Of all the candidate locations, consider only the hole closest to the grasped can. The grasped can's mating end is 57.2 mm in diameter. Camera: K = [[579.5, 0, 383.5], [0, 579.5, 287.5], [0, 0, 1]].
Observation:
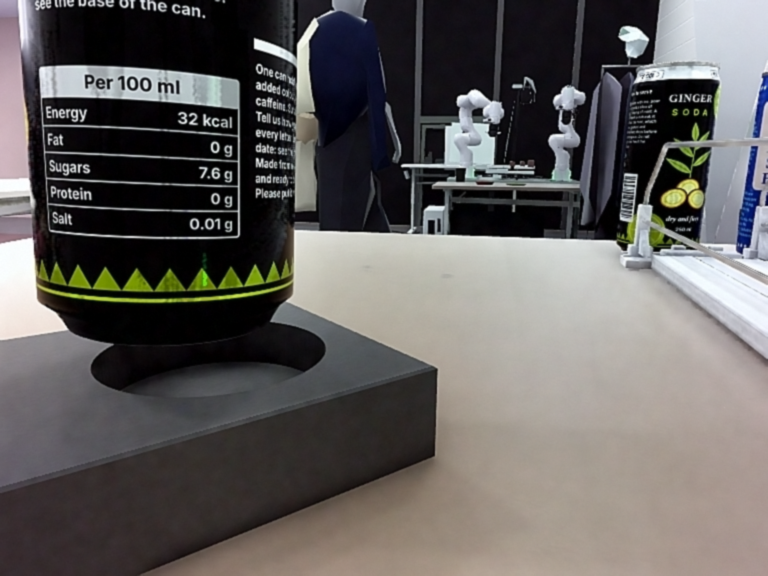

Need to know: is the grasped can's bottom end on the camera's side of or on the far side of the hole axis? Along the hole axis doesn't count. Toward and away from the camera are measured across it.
Camera's side
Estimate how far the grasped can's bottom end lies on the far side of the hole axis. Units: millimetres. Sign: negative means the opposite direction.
-5
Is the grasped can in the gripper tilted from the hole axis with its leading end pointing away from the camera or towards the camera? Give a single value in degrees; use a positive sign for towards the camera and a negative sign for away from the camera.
+1.8
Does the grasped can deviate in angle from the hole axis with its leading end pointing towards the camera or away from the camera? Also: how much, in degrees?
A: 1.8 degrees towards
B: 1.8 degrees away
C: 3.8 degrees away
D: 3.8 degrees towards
A
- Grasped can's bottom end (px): [174, 320]
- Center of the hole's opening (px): [214, 351]
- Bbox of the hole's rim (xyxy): [90, 320, 325, 397]
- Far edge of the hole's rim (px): [209, 321]
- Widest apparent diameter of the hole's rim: 236 px
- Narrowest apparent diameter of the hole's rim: 74 px
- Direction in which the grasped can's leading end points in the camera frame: [-0.04, 0.98, 0.18]
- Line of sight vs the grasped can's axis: 76.2 degrees
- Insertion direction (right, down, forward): [-0.01, 0.97, 0.23]
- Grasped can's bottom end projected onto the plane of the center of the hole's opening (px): [178, 362]
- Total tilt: 3.4 degrees
